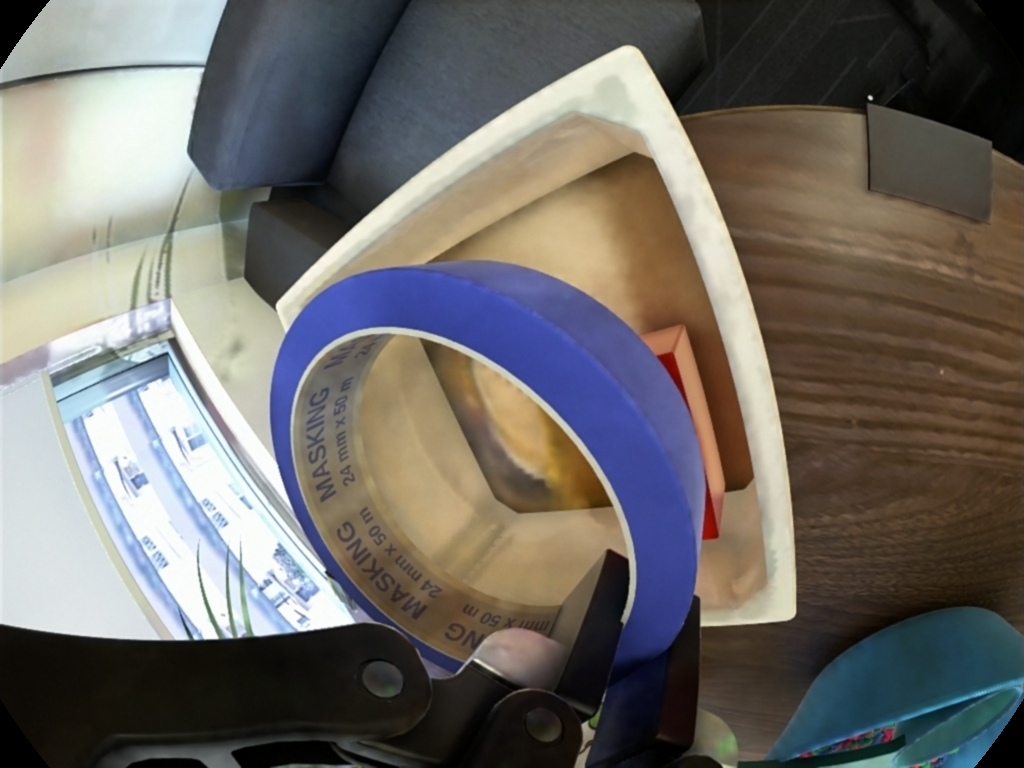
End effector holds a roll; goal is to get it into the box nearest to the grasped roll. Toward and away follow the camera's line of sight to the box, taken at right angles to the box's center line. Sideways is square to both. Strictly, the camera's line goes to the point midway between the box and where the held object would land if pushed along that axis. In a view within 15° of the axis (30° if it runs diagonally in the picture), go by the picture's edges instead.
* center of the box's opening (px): (487, 448)
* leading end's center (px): (483, 481)
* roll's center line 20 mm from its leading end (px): (432, 530)
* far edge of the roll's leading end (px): (401, 555)
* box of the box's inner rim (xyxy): [286, 84, 772, 608]
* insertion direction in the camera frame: [0.48, -0.37, 0.80]
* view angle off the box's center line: 46 deg
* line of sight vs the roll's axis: 44 deg
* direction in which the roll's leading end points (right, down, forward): [0.44, -0.30, 0.85]
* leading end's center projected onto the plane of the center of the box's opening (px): (502, 461)
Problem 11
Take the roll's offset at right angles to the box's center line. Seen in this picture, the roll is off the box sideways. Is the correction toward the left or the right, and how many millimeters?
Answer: Toward the left, 4.9 mm
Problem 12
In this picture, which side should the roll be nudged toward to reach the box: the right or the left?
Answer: It should be nudged toward the left.
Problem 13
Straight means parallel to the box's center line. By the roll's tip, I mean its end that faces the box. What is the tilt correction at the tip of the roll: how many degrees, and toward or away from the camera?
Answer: 5° toward the camera
